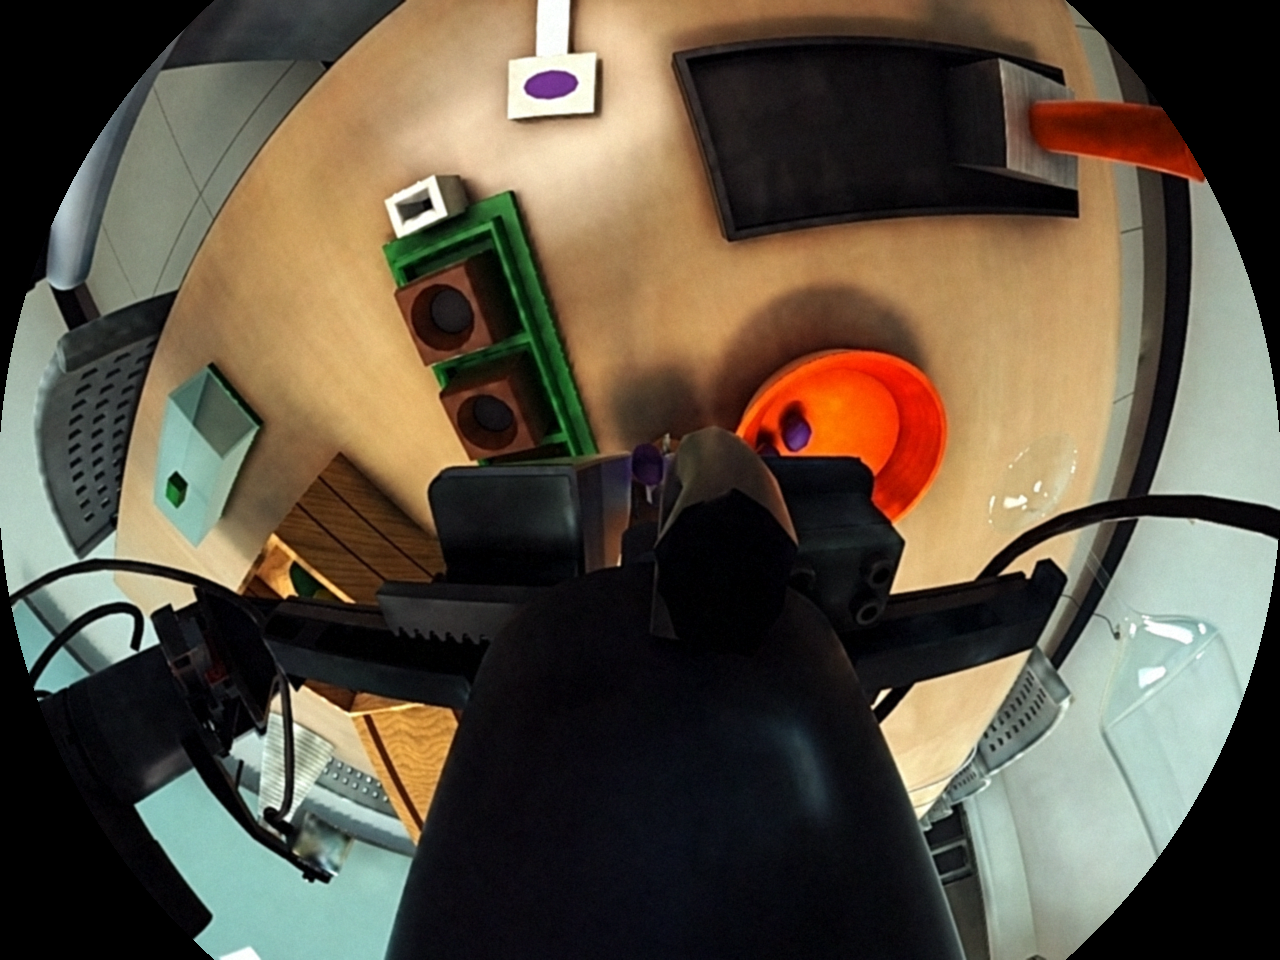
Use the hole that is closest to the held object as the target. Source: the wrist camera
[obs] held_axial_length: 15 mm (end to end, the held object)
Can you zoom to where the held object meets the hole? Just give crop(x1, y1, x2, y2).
crop(580, 430, 700, 550)
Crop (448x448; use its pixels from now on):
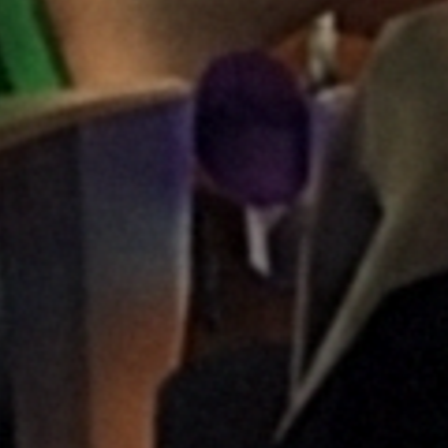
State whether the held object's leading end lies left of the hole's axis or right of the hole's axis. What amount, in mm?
Left, 3.6 mm
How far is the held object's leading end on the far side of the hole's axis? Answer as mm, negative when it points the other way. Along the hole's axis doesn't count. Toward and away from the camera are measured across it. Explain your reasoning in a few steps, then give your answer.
Leading end at (276, 187), hole at (329, 213)
Gap along the axis ≈ 2.7 mm
Pushed straight in, it lands at (282, 200)
Its miss has a component of 29.9 px away from the camera
Scale that way ≈ 9.05 px/mm
Offset = 29.9 / 9.05 = 3.3 mm
So: +3.3
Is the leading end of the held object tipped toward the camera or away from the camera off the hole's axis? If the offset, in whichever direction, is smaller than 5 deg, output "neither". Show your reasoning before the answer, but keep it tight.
Leading end at (276, 187)
10 mm back along its center line: (247, 111)
If it were straight, that would be at (253, 134)
The difference has a component of 25.3 px away from the camera
At about 9.24 px/mm, that's 25.3 / 9.24 = 2.7 mm
Its back end leans asin(2.7 / 10) = 16° that way, so its leading end points toward the camera
So: Toward
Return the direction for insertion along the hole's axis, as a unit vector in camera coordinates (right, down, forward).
[0.24, 0.48, 0.85]
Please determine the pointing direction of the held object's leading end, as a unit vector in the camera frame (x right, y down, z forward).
[0.28, 0.69, 0.67]
